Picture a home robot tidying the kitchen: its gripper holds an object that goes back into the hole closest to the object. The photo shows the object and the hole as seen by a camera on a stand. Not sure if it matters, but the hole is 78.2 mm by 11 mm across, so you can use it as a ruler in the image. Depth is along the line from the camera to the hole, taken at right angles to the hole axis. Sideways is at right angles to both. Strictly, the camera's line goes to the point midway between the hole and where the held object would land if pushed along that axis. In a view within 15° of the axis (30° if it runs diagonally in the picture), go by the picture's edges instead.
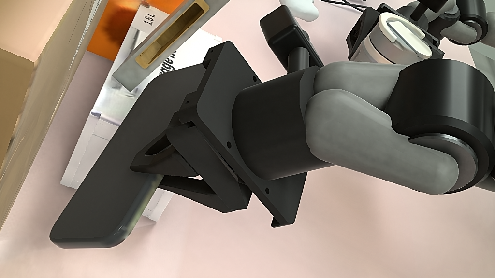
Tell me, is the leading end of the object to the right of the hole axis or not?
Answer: Yes

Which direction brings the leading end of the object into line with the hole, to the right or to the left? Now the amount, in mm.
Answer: Left, 29 mm

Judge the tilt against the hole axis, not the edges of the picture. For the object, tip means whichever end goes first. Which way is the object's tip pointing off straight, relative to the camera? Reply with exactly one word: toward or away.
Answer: toward

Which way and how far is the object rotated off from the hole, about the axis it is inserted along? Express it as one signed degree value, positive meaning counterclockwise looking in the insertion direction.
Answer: -16°

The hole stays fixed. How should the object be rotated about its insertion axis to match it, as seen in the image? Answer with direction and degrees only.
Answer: counterclockwise 16 degrees
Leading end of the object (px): (188, 70)
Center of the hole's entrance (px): (170, 34)
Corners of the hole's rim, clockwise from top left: (138, 56), (195, 1), (205, 11), (148, 65)
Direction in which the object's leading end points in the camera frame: [0.37, -0.74, 0.57]
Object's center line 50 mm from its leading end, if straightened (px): (167, 103)
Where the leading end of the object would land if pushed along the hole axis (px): (204, 46)
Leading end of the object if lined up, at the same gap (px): (152, 58)
